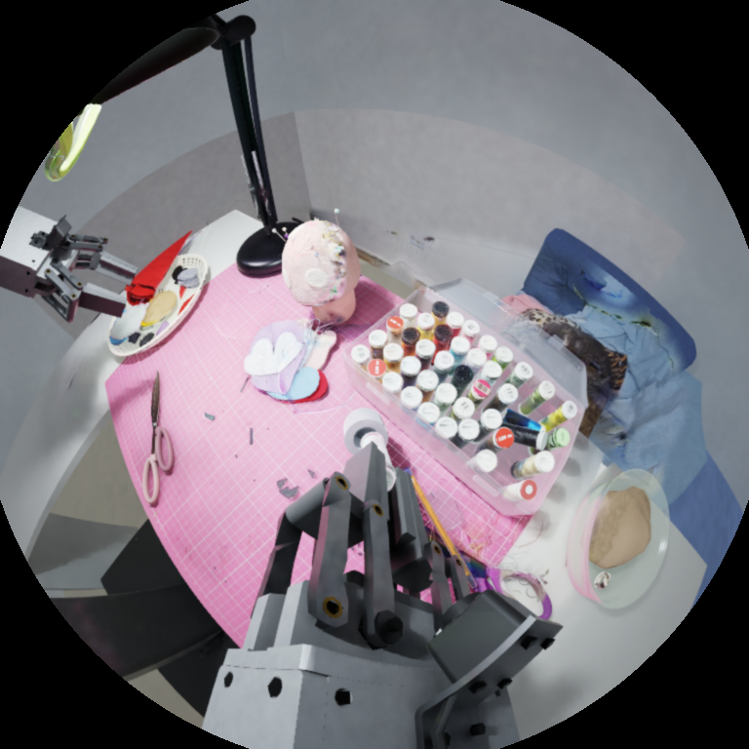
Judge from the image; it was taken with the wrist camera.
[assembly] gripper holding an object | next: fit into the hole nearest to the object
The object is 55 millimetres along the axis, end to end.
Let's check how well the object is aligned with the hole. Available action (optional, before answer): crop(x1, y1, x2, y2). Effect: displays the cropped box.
crop(320, 370, 420, 470)
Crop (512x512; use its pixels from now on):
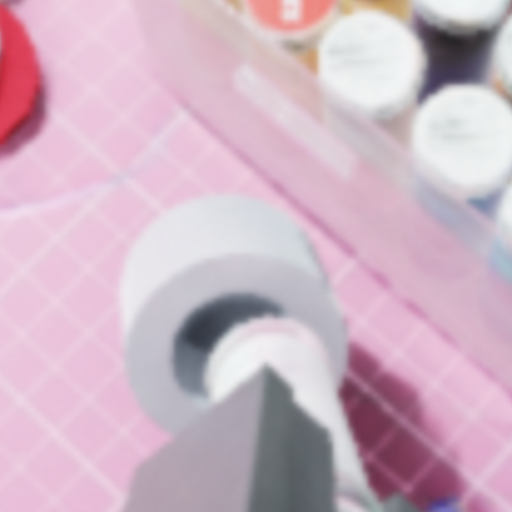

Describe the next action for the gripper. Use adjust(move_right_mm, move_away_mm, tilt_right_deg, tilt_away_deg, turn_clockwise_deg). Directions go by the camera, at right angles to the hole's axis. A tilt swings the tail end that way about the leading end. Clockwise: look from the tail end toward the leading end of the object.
adjust(-3.9, -0.4, 0, 4, 0)
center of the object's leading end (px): (268, 376)
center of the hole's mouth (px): (238, 356)
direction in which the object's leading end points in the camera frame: [-0.11, -0.14, 0.98]
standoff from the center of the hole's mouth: 8.3 mm
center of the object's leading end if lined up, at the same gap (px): (243, 379)
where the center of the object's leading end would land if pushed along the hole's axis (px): (262, 353)
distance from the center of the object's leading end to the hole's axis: 3.9 mm
